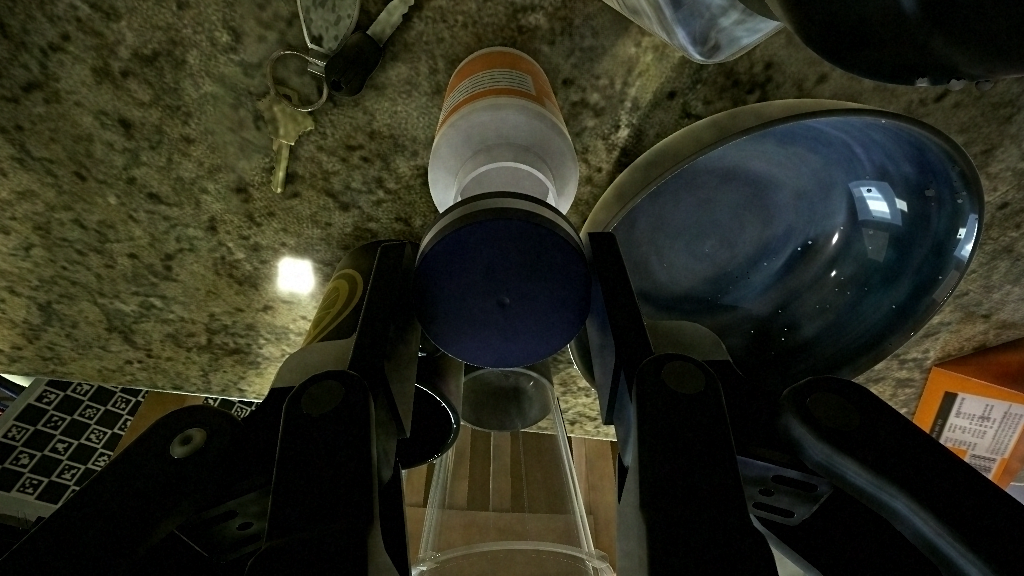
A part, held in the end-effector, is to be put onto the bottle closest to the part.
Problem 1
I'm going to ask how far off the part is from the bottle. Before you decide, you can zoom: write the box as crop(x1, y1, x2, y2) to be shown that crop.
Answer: crop(380, 90, 660, 370)
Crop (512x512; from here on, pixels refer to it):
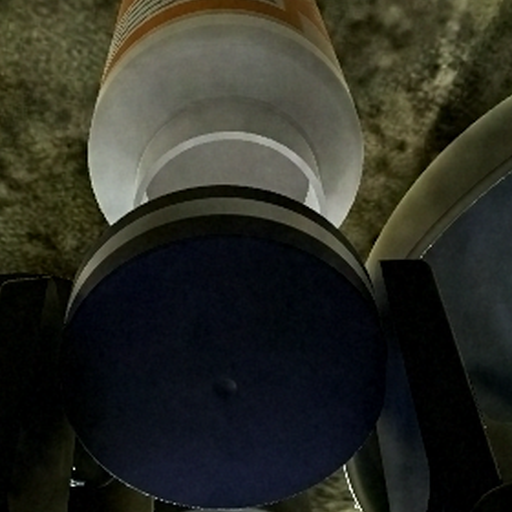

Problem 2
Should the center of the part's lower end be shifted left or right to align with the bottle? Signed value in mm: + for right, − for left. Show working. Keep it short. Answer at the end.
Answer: Leading end at [222, 330], bottle at [229, 224]
Gap along the axis ≈ 31.0 mm
Pushed straight on, it lands at [218, 213]
Its miss has a component of 10.8 px left
Scale that way ≈ 6.21 px/mm
Offset = 10.8 / 6.21 = 1.7 mm
=> 1.7

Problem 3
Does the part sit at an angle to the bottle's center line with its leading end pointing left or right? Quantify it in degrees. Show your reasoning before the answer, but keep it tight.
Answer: Leading end at [222, 330]
10 mm back along its center line: [224, 372]
If it were straight, that would be at [224, 379]
The difference has a component of 0.0 px left
At about 8.27 px/mm, that's 0.0 / 8.27 = 0.0 mm
Its rear end leans asin(0.0 / 10) = 0° that way
=> 0 degrees

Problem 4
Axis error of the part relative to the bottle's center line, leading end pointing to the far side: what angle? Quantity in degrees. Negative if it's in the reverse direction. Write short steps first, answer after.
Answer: If it were straight, the part would be seen about 37° from end-on
It's seen about 31° from end-on
Its rear end leans 37 - 31 = 6° to the near side, so its leading end points to the far side
=> 6

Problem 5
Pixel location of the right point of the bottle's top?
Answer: [328, 220]

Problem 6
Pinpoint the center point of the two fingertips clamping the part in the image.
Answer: [223, 324]

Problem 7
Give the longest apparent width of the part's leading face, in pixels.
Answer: 309 px

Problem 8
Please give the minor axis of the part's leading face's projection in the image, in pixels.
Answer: 265 px

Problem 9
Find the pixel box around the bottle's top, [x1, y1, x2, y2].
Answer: [130, 131, 327, 305]

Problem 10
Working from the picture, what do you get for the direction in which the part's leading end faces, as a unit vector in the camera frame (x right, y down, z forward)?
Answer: [-0.04, -0.54, 0.84]

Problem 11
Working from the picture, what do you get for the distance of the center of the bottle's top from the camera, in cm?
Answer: 13.4 cm

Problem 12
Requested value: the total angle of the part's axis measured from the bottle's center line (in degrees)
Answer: 6 degrees
